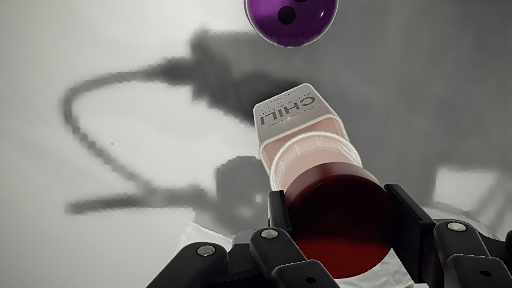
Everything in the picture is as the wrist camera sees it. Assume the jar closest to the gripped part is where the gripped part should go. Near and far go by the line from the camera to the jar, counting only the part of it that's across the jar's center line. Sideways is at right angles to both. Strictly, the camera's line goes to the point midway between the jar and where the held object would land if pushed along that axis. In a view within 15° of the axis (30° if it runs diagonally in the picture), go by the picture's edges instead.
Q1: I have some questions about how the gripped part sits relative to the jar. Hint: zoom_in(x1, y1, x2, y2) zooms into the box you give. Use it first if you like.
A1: zoom_in(220, 80, 390, 250)
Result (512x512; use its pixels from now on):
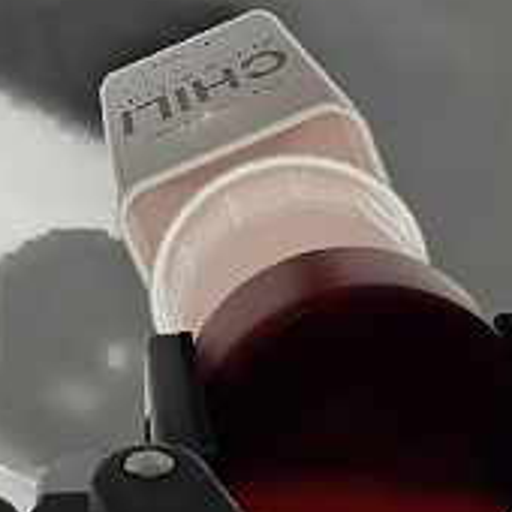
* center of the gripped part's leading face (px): (342,400)
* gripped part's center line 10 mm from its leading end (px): (357,434)
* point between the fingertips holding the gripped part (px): (338,383)
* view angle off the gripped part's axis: 28°
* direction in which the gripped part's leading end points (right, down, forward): [-0.02, -0.27, 0.96]
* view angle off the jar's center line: 27°
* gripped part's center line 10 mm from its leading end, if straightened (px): (359,438)
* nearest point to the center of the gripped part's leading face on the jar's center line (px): (319,354)
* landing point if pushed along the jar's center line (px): (328,370)

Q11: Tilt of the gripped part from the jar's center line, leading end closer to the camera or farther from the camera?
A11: farther

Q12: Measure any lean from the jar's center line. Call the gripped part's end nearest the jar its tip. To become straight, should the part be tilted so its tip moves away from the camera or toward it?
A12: It should be tilted so its tip moves toward the camera.

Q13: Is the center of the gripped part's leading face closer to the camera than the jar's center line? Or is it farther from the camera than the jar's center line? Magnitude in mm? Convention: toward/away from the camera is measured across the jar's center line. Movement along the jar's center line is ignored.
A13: farther, 7.7 mm
